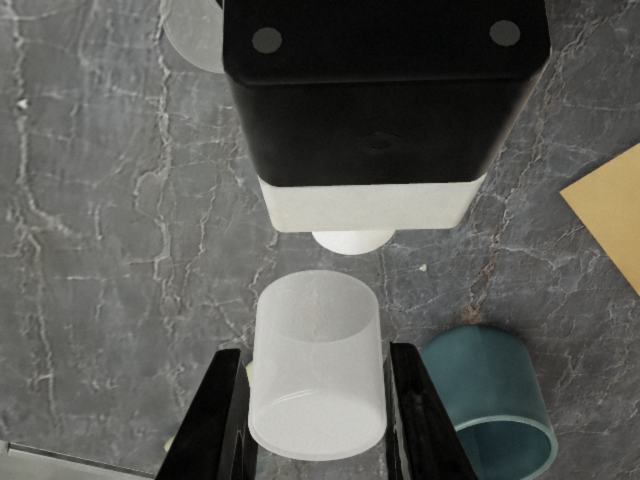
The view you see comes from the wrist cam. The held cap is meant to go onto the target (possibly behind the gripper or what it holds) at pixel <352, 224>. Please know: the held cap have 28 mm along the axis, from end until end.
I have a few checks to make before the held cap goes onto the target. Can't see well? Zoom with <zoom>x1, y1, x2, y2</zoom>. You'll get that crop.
<zoom>170, 140, 510, 480</zoom>
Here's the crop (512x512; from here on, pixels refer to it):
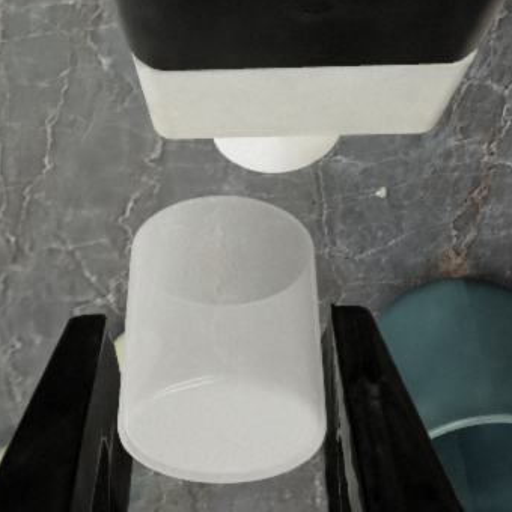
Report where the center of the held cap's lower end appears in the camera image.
[222, 254]
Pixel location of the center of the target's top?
[274, 126]
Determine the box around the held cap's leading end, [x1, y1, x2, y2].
[131, 194, 314, 307]
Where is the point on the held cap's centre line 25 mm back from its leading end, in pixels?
[222, 418]
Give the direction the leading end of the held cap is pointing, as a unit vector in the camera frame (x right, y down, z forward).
[0.00, -0.72, 0.69]
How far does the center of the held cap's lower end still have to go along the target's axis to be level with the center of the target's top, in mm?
30.2 mm
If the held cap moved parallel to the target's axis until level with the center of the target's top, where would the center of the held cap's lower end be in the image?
[223, 125]
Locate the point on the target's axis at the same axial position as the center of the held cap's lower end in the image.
[282, 256]
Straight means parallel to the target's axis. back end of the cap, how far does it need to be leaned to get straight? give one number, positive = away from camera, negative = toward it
-8°
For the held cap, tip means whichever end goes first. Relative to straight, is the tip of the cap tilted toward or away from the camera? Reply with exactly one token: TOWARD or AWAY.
TOWARD
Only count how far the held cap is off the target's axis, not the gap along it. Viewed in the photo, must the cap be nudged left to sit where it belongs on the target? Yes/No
No
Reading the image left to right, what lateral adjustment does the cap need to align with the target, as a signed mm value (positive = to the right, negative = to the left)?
+8.3 mm
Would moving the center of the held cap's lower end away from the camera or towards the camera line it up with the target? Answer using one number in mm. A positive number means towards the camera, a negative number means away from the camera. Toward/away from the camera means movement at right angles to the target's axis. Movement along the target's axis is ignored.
-0.6
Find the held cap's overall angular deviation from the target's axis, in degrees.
8°
